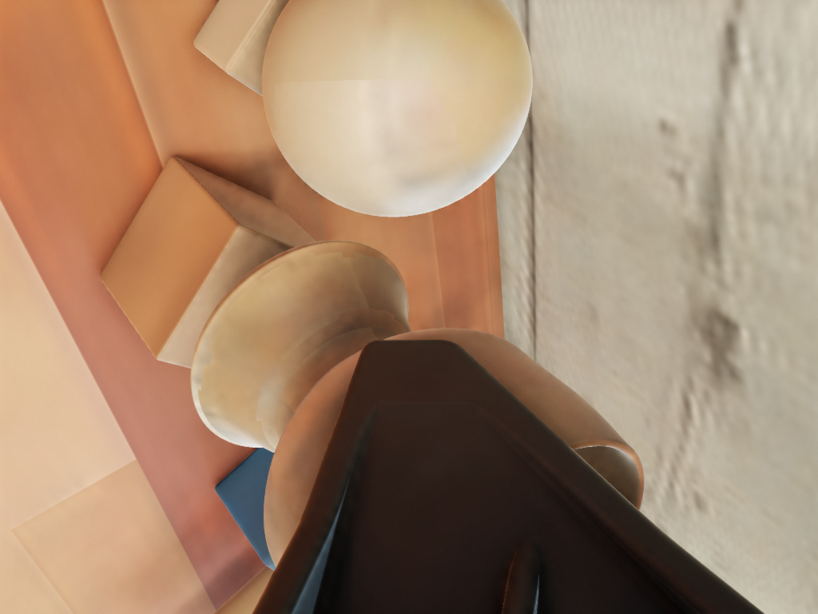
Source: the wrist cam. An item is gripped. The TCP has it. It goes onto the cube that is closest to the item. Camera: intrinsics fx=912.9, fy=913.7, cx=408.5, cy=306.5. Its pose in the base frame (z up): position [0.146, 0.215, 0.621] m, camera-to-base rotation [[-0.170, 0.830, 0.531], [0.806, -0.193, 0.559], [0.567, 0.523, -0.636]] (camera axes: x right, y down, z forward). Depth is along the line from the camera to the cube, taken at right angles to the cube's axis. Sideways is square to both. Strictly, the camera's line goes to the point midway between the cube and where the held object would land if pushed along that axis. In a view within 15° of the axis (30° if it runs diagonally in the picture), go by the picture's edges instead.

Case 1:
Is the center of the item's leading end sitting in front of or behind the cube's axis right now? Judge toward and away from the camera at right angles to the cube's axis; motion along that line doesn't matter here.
in front
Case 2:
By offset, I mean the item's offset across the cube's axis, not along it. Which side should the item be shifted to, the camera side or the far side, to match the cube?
The far side, 5.8 mm.
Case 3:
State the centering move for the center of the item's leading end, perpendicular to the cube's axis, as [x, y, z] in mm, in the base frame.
[6.2, 1.4, 0.0]
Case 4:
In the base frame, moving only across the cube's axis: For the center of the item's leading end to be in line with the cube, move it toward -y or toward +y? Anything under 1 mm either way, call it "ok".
+y
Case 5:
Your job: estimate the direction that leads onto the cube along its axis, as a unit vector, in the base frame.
[0.00, 0.00, -1.00]
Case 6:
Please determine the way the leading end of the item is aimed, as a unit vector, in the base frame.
[0.00, 0.01, -1.00]
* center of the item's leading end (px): x=300, y=342
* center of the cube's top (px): x=255, y=313
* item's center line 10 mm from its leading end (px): x=330, y=376
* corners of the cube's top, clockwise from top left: x=241, y=223, x=347, y=271, x=267, y=390, x=153, y=360
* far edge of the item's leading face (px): x=349, y=398
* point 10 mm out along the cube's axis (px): x=280, y=343
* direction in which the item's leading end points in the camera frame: [-0.56, -0.53, 0.64]
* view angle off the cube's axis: 44°
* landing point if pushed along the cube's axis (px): x=251, y=287
